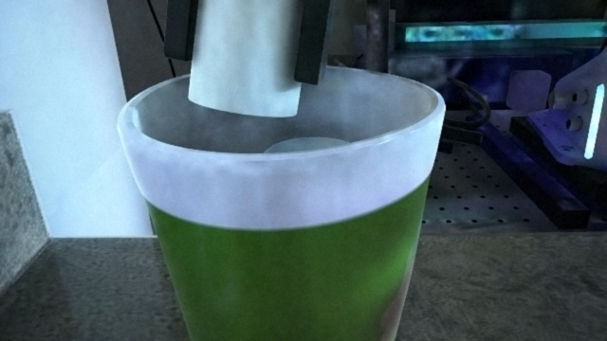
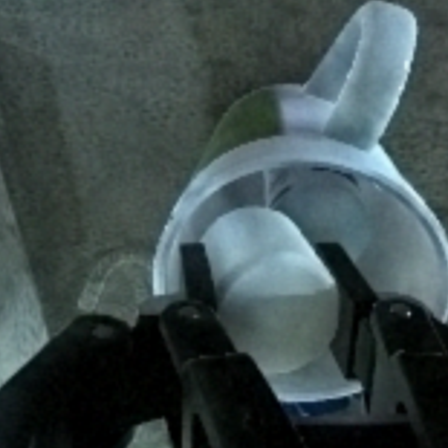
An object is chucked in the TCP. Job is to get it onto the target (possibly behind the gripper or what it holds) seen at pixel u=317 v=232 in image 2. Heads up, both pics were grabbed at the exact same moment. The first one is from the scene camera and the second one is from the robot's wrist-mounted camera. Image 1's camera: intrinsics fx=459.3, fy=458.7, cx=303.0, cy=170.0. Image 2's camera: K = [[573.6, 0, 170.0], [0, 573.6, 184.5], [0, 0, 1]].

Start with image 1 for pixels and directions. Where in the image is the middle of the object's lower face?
[243, 105]
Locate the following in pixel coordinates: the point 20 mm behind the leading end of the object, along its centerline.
[251, 41]
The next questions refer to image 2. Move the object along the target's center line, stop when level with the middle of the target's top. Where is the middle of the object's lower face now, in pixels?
[251, 231]
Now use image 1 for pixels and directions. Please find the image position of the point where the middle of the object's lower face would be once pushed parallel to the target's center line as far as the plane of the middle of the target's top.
[247, 152]
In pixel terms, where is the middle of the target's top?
[313, 153]
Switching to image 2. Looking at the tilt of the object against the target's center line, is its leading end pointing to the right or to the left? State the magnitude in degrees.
Left, 11°
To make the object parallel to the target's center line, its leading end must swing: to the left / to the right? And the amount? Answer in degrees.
Right, 11°
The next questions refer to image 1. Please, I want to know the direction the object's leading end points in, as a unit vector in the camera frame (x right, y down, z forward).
[-0.16, 0.95, 0.26]
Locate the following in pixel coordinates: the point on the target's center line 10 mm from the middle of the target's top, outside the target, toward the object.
[312, 125]
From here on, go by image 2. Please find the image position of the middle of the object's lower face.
[250, 258]
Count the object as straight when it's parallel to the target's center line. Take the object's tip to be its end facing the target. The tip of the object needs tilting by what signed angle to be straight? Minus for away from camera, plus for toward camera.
+10°
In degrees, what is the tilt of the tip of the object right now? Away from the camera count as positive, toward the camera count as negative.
+10°
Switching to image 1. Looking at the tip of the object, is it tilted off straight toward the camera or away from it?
Toward
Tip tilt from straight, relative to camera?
9° toward the camera.
